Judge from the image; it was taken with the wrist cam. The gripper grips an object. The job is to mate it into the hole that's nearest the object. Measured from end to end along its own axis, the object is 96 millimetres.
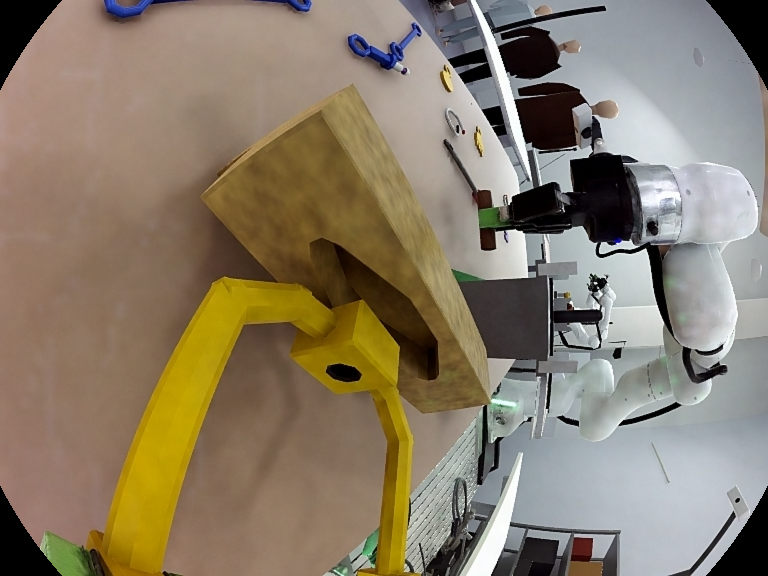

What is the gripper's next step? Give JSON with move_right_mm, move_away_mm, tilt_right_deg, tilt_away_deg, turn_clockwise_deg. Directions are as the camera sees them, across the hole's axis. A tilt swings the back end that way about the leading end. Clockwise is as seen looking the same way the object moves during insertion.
{"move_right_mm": 12.5, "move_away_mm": 1.0, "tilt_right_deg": 1, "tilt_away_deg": 4, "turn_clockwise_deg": 0}
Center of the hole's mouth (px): (389, 330)
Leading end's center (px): (351, 331)
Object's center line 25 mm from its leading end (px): (338, 400)
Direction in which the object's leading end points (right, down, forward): [0.09, -0.69, 0.72]
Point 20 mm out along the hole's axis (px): (384, 383)
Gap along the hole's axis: 3 mm
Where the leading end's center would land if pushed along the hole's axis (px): (353, 323)
